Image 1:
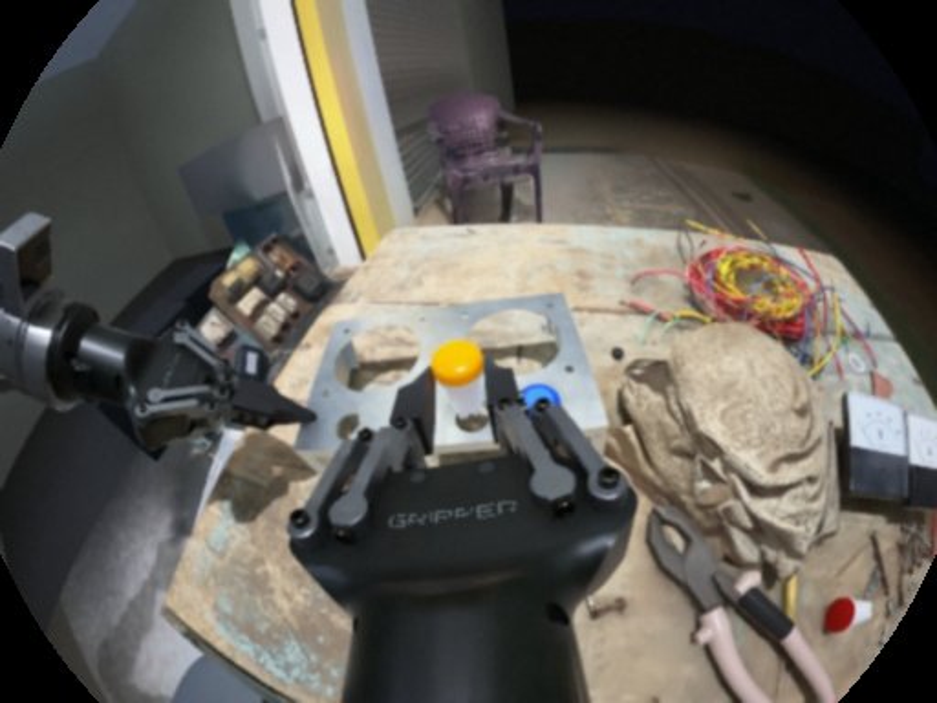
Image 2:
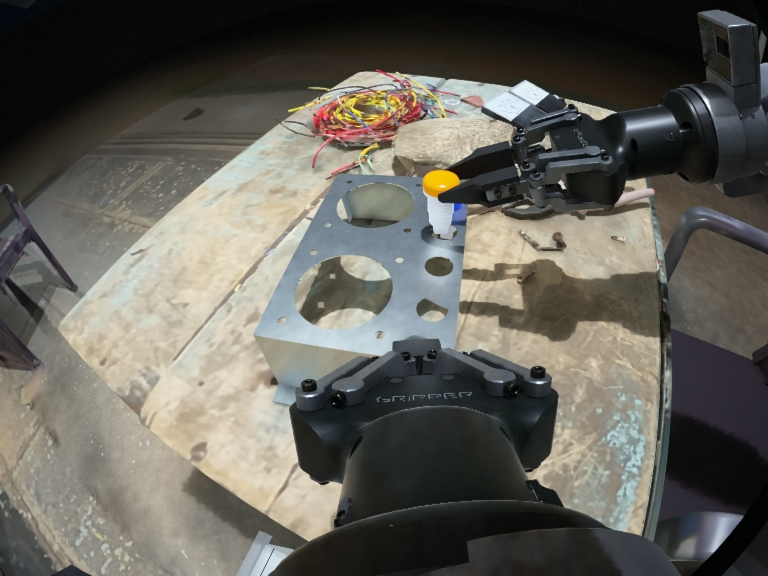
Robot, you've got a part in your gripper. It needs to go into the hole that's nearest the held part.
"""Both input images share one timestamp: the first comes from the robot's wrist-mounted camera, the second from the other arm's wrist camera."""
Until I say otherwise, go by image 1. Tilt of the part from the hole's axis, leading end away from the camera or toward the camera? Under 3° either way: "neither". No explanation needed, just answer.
neither

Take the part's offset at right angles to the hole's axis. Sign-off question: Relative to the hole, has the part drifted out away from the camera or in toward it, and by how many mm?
Out away from the camera, 3 mm

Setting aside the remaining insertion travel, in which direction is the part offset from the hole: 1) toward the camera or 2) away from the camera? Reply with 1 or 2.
2
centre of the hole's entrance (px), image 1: (472,417)
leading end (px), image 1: (469,410)
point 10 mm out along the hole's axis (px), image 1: (470,408)
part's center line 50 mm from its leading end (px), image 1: (455,354)
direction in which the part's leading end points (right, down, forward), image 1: [0.15, 0.70, 0.70]
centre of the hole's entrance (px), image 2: (444,231)
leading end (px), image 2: (440,229)
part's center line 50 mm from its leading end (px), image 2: (441,177)
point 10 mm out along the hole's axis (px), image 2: (444,221)
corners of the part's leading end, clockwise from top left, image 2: (432,224), (446,223), (448,234), (433,235)
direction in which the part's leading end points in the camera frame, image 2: [0.08, 0.65, 0.75]
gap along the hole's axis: 3 mm
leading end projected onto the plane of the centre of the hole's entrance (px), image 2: (439,231)
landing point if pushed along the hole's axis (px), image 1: (470,413)
